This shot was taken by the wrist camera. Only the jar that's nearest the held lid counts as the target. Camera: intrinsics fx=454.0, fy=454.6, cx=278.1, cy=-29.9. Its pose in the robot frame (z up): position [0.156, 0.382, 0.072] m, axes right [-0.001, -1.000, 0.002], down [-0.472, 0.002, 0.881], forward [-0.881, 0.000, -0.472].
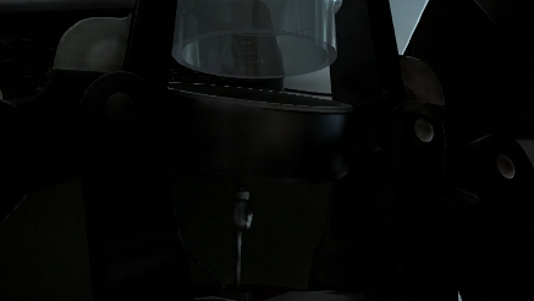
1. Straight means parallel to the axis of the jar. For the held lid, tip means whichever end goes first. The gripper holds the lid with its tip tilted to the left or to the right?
The tip is tilted to the right.
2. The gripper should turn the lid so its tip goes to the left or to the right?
So the tip goes to the left.
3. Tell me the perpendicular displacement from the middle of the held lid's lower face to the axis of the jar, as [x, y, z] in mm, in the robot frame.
[-0.7, 0.0, 0.0]
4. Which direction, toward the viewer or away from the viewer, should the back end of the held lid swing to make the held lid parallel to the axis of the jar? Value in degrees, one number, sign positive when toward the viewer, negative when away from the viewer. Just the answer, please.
16
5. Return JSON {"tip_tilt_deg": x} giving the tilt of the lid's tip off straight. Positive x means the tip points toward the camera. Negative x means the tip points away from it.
{"tip_tilt_deg": 16}
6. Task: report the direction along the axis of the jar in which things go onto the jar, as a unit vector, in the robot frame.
[0.00, 0.00, -1.00]
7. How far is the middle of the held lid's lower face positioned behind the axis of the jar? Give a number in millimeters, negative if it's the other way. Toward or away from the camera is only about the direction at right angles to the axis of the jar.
-0.7
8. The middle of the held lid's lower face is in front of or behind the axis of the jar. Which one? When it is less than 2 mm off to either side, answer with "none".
none
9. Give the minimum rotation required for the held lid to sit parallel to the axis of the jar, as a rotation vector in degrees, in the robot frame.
[7, 16, 0]
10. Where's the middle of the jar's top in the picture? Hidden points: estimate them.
[254, 58]
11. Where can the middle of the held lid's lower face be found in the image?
[253, 93]
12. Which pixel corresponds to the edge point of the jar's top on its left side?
[171, 57]
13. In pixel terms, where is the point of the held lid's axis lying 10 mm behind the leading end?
[248, 140]
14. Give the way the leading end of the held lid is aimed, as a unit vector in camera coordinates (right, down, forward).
[0.11, -0.97, 0.21]
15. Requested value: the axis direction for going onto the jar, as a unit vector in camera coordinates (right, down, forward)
[0.00, -0.88, 0.47]
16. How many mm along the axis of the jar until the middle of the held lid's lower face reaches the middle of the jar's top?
8.4 mm
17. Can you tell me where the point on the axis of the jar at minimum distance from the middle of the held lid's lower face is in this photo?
[254, 94]
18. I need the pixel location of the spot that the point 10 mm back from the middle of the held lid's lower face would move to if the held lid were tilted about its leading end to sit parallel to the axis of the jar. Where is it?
[252, 141]
